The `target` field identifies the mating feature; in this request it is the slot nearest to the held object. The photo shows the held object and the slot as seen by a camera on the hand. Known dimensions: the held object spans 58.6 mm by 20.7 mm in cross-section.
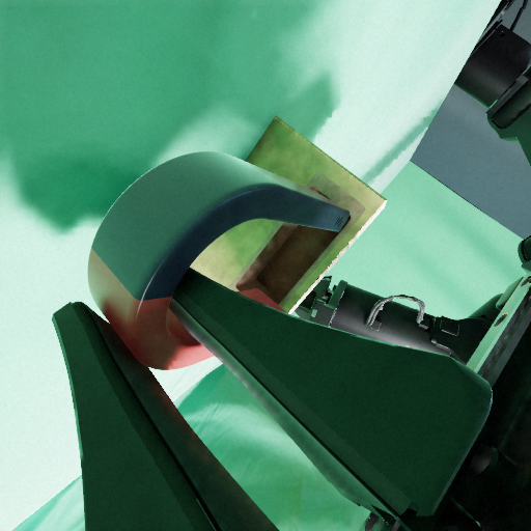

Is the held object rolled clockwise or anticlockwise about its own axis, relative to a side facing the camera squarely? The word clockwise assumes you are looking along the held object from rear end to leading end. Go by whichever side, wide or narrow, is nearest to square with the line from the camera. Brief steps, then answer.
Across its leading end, its midline runs from (264, 316) to (330, 200)
Square to the camera, that would run from (298, 331) to (292, 193)
So it's rolled about 36° clockwise
Final answer: clockwise
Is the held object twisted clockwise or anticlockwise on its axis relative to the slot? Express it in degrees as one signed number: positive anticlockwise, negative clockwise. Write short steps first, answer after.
Across its leading end, its midline runs from (264, 316) to (330, 200)
Matched to the slot, that would run from (258, 309) to (339, 205)
So it's rolled about 8° anticlockwise
Final answer: 8
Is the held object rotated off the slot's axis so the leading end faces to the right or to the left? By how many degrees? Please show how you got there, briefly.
Leading end at (295, 262)
50 mm back along its center line: (213, 266)
If it were straight, that would be at (249, 278)
The difference has a component of 38.6 px to the left
At about 3.25 px/mm, that's 38.6 / 3.25 = 11.9 mm
Its rear end leans asin(11.9 / 50) = 14° that way, so its leading end points to the right
Final answer: right, 14 degrees
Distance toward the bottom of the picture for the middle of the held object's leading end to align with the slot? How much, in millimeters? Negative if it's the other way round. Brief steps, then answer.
Leading end at (295, 262), slot at (289, 254)
Gap along the axis ≈ 8.8 mm
Pushed straight in, it lands at (299, 260)
Its miss has a component of 5.8 px toward the bottom of the picture
Scale that way ≈ 2.2 px/mm
Offset = 5.8 / 2.2 = 2.6 mm
Final answer: -2.6
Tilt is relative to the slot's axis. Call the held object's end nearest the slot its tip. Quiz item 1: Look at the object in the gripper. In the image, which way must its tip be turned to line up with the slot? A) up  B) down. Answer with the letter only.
A
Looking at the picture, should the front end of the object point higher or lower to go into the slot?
higher
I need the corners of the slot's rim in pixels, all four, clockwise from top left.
(312, 185), (352, 217), (267, 317), (234, 286)
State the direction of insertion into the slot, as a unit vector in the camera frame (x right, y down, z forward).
[0.34, -0.10, 0.94]
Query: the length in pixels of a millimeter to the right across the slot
2.1
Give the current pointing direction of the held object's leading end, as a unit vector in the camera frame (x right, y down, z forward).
[0.55, -0.03, 0.83]
